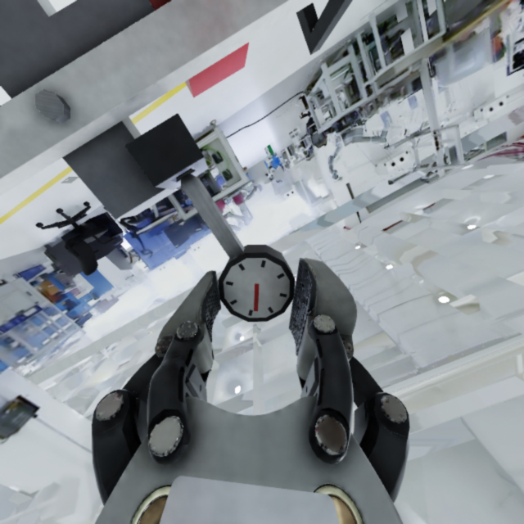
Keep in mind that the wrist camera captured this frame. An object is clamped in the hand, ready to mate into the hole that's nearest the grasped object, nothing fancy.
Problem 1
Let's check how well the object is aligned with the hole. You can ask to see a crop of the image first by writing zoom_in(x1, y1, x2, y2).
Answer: zoom_in(140, 160, 240, 260)
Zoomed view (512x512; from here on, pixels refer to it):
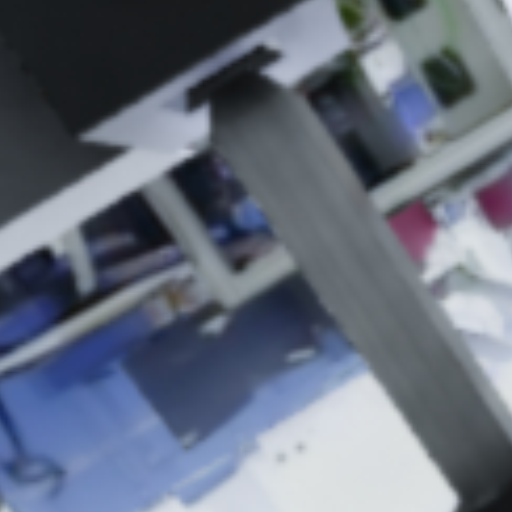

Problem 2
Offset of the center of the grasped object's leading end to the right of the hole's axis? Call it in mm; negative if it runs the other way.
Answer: 0.5

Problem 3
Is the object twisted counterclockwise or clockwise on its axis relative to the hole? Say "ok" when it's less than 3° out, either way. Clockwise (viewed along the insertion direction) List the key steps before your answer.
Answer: Across its leading end, its midline runs from [210, 100] to [260, 65]
Matched to the hole, that would run from [209, 99] to [262, 66]
So it's rolled about 9° counterclockwise
So: Counterclockwise

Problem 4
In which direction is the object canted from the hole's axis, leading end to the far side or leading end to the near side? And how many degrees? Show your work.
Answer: Leading end at [235, 83]
50 mm back along its center line: [500, 477]
If it were straight, that would be at [493, 472]
The difference has a component of 10.7 px to the near side
At about 2.17 px/mm, that's 10.7 / 2.17 = 4.9 mm
Its back end leans asin(4.9 / 50) = 6° that way, so its leading end points to the far side
So: Far side, 6°

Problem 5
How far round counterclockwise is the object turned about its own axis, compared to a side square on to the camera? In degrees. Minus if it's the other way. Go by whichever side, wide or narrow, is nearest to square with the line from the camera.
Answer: 14
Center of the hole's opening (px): [227, 78]
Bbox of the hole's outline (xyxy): [165, 40, 283, 112]
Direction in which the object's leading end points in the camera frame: [-0.52, -0.81, -0.26]
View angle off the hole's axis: 81°
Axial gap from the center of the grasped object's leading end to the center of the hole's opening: 1.3 mm
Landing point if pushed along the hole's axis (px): [227, 71]
